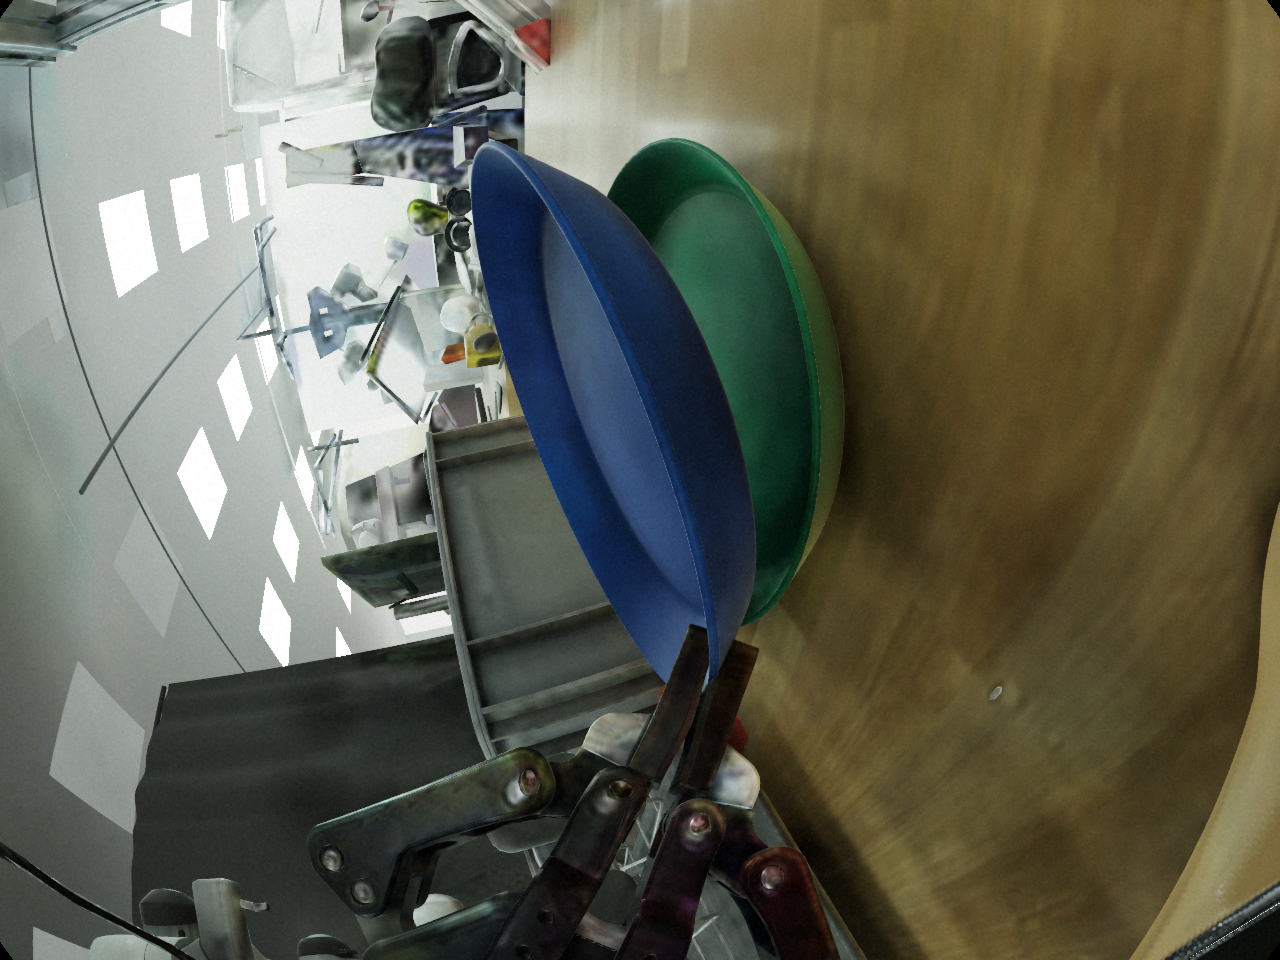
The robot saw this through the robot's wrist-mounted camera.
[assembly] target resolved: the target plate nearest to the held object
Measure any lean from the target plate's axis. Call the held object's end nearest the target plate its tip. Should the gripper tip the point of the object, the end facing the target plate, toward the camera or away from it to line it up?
Away from it

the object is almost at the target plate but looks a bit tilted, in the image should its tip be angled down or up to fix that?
its tip should be angled down.

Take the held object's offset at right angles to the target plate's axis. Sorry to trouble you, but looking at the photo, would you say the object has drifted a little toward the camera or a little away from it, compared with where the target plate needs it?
toward

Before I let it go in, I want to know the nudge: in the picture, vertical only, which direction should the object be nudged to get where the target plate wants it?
Up

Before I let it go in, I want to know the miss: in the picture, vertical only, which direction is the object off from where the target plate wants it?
Down
